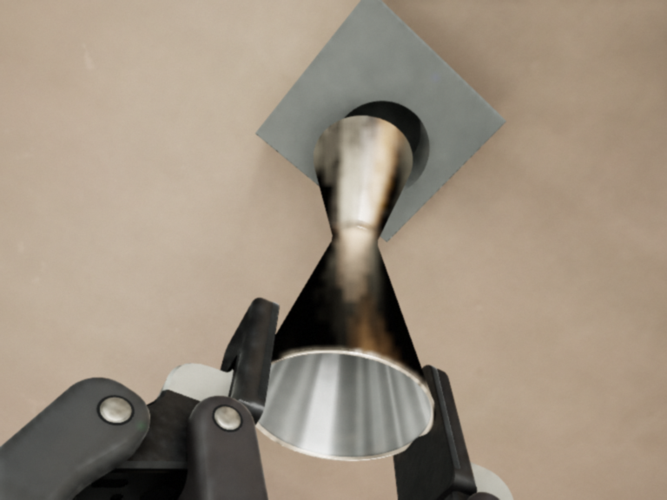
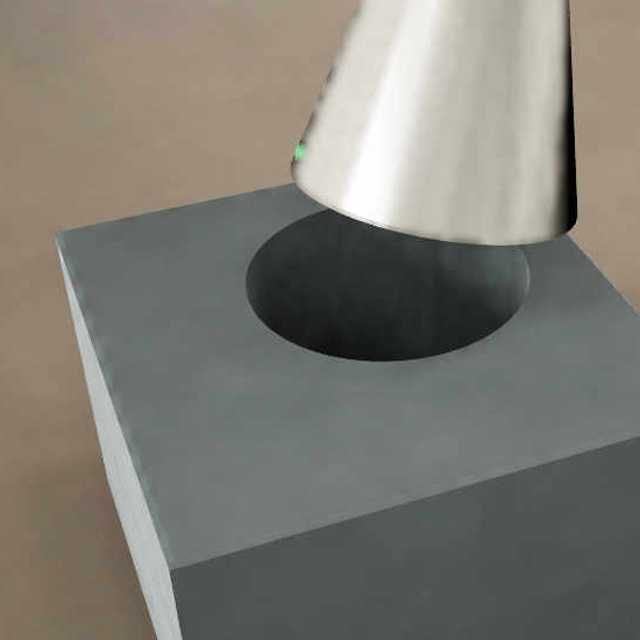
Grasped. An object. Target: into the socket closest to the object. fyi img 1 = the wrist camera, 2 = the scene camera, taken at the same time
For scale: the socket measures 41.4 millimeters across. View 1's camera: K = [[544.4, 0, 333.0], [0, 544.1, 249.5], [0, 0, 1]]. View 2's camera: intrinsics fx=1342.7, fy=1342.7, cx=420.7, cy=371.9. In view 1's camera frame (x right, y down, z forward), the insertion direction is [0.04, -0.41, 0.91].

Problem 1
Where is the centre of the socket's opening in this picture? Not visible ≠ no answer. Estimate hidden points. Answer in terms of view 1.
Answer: (380, 150)
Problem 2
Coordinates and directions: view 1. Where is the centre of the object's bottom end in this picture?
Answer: (362, 160)
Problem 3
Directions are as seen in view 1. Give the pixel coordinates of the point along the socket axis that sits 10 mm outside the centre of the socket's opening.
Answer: (381, 156)
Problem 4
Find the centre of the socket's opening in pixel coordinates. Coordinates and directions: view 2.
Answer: (387, 274)
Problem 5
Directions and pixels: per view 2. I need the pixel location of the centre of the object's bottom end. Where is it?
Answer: (434, 192)
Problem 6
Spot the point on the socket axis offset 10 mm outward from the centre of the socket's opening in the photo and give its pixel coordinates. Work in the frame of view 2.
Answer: (385, 215)
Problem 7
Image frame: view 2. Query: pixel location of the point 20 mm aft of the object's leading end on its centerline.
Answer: (460, 46)
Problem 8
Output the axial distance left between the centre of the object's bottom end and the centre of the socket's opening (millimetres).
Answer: 15.8 mm
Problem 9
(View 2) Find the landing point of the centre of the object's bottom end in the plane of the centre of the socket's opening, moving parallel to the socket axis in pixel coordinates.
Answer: (434, 287)
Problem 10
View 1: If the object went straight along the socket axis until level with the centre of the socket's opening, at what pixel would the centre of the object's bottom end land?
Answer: (362, 151)
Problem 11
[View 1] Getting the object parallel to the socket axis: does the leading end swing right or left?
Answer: left
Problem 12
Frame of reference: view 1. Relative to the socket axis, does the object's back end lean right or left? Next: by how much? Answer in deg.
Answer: left, 3°
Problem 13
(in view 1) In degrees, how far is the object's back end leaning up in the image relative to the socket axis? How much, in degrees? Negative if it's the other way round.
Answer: -17
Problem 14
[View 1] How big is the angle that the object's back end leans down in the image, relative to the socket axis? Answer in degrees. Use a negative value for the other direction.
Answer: 17
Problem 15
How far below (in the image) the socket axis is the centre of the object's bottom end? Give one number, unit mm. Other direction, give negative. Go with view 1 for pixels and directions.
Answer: 0.2
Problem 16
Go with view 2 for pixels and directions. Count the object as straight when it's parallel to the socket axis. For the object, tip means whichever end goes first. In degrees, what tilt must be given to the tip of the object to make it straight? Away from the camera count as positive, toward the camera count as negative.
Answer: +13°
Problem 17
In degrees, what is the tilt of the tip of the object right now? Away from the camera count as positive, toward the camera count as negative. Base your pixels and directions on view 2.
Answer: -13°
